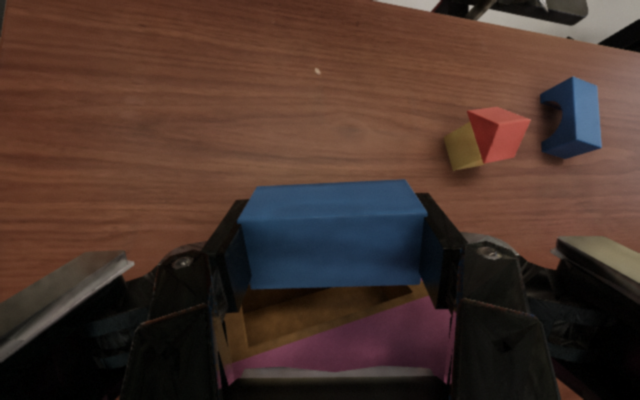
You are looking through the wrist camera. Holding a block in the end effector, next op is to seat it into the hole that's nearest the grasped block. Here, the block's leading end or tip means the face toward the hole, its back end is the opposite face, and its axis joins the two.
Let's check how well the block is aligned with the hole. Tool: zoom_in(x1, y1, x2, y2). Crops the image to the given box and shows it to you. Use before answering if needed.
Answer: zoom_in(170, 70, 500, 400)
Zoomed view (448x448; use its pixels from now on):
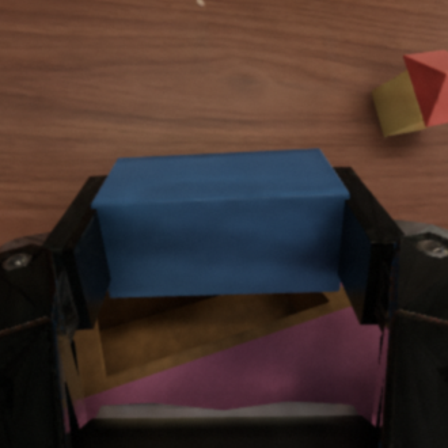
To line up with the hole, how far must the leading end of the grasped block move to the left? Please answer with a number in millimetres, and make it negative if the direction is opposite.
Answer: 5
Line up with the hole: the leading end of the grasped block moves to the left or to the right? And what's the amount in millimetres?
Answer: 5 mm left
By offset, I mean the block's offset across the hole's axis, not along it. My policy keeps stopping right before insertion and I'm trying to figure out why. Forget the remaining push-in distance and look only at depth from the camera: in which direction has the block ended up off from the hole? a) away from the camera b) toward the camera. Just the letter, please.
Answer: a
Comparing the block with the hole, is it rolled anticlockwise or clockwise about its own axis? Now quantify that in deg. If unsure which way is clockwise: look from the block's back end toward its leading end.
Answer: 22 degrees clockwise
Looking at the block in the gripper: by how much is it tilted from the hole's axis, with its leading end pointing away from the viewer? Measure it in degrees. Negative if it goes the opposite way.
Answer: 0
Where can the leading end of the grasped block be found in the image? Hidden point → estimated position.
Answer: (222, 261)
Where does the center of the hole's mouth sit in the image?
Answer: (205, 295)
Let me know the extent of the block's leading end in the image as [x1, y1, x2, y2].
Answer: [108, 230, 340, 299]
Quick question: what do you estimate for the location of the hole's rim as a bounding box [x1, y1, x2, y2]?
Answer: [90, 241, 331, 377]
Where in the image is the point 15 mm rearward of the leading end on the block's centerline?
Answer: (220, 217)
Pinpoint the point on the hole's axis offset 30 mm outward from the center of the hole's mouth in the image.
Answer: (199, 207)
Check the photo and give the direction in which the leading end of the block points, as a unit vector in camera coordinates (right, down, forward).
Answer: [0.06, 0.90, 0.42]
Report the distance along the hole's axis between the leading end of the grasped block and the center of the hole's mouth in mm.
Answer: 11 mm
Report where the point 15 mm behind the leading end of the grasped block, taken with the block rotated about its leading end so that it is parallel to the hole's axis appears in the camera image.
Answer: (220, 217)
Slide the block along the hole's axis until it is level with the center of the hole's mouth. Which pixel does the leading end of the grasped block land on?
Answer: (223, 290)
